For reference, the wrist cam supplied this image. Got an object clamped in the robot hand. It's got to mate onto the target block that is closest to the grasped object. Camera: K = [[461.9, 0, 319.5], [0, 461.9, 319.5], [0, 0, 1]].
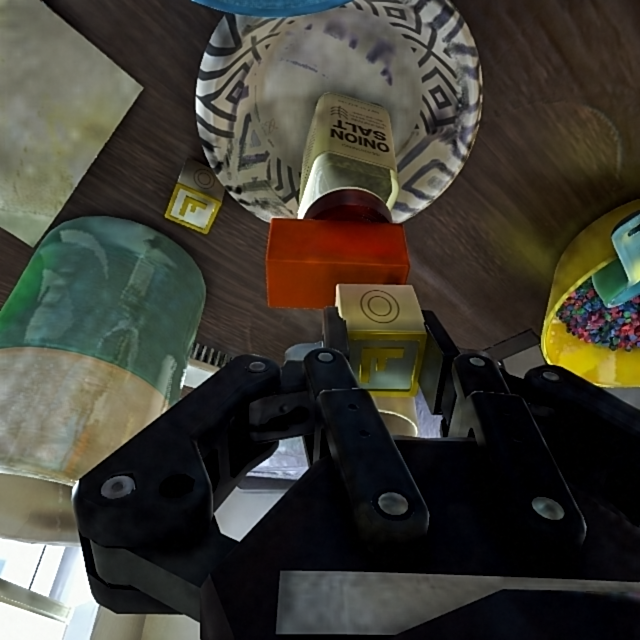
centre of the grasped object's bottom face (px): (371, 314)
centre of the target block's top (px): (336, 288)
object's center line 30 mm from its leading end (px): (380, 365)
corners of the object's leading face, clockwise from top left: (336, 282), (413, 284), (402, 343), (332, 342)
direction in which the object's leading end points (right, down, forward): [-0.02, -0.59, 0.80]
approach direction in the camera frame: [0.01, -0.75, 0.66]
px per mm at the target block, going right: 2.3
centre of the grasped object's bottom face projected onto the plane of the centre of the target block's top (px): (368, 284)
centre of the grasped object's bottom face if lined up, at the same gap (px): (336, 318)

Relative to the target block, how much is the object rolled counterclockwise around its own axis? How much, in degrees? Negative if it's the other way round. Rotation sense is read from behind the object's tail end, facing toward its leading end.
0.7

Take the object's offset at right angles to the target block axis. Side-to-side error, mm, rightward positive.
14.0 mm

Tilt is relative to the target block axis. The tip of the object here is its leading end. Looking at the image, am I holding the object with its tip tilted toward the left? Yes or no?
Yes

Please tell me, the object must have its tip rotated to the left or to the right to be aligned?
To the right.

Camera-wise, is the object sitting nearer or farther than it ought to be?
nearer

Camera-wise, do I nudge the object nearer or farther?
farther

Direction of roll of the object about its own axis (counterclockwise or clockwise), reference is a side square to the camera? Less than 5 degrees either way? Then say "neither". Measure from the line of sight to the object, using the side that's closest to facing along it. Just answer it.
clockwise

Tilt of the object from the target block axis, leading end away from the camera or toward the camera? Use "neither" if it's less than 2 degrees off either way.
away

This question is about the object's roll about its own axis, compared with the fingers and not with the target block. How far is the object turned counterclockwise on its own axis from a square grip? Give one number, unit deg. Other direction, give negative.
1.5
